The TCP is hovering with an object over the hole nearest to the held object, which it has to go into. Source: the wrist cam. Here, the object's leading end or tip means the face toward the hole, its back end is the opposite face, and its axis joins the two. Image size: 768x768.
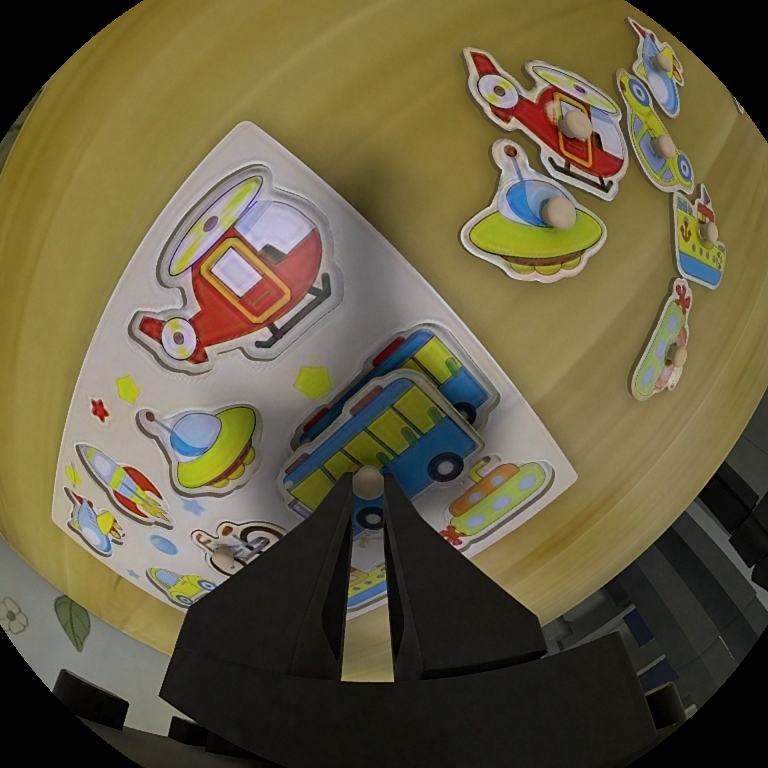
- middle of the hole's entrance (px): (389, 433)
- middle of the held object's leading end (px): (370, 471)
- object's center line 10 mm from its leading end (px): (369, 487)
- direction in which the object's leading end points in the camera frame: [-0.01, -0.33, 0.94]
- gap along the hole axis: 4.2 mm
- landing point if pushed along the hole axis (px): (369, 464)
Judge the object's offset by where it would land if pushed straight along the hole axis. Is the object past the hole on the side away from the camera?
Yes
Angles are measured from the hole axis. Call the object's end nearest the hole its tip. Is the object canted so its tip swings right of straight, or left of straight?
Right
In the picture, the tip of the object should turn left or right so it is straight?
left
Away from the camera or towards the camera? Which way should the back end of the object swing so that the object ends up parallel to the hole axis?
away
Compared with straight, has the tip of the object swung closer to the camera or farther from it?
farther
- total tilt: 7 deg
